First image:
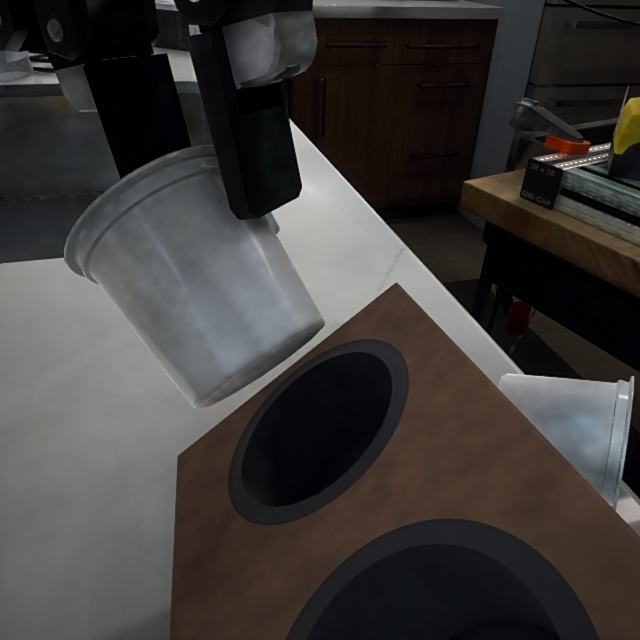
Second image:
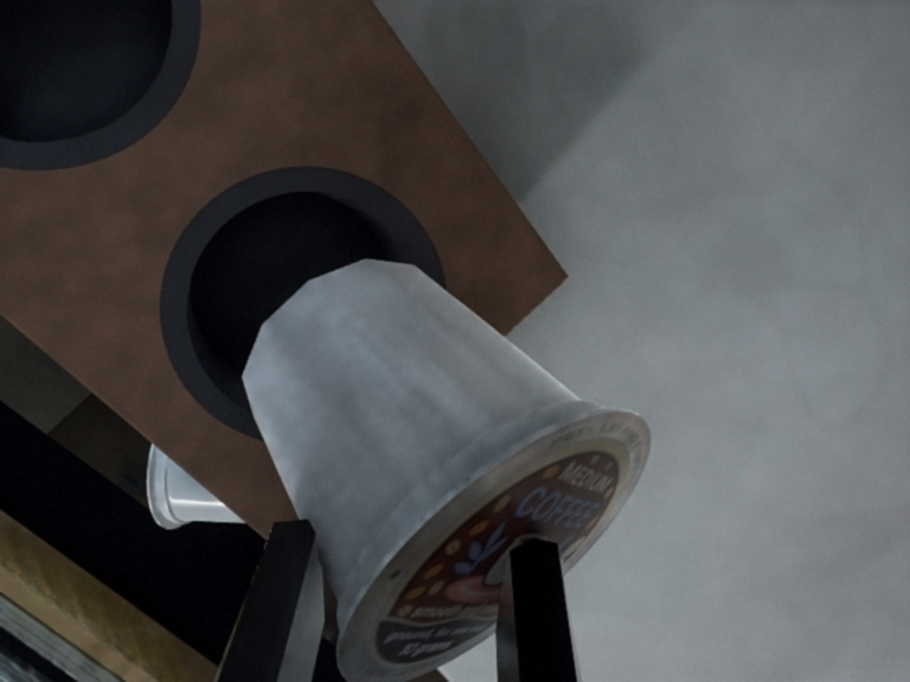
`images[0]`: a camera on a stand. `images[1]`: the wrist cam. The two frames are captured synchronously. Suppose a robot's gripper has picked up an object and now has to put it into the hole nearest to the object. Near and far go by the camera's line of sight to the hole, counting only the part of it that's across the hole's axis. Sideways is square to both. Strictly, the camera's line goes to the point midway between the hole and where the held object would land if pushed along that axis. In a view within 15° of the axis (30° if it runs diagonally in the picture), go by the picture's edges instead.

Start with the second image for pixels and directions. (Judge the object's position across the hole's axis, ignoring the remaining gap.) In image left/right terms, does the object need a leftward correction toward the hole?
Yes
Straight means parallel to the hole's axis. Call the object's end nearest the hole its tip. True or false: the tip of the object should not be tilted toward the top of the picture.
True
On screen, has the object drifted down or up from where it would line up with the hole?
Down
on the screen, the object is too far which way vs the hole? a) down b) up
a
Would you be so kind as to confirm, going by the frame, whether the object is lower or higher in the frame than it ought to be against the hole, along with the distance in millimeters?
Lower, 3 mm
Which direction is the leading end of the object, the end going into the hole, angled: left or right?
left
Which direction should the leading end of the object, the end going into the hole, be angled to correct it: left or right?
right
